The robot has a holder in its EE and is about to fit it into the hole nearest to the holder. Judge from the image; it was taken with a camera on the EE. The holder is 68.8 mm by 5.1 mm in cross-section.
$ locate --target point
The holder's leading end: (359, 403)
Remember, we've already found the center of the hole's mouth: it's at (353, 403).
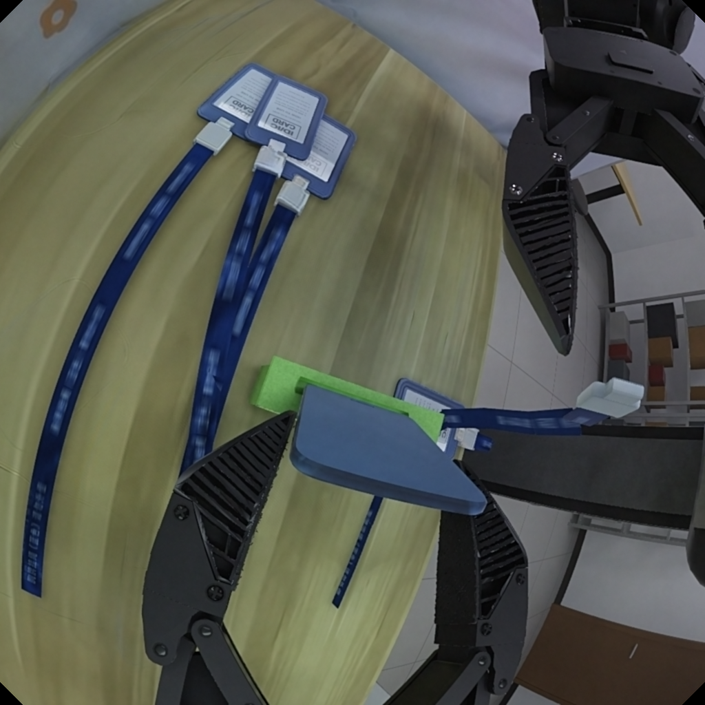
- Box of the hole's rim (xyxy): [293, 375, 409, 429]
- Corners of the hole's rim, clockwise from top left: (299, 375), (409, 413), (405, 429), (293, 392)
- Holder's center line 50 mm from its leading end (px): (371, 430)
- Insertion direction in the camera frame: [-0.21, 0.20, 0.96]
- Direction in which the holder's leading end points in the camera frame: [-0.10, -0.09, 0.99]

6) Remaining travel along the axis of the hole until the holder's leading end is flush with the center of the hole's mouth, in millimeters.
Hard to tell from nearly end-on: roughly 0 to 11 mm. A side view would help.
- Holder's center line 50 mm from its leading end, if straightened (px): (383, 398)

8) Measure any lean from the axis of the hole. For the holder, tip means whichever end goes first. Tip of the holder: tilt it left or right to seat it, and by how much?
Left by 6°

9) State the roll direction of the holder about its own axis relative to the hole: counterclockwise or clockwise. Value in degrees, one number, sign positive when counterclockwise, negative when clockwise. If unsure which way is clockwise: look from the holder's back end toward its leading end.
0

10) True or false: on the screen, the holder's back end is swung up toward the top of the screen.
False

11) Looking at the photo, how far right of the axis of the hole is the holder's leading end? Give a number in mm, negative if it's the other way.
2.5
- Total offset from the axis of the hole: 2.6 mm
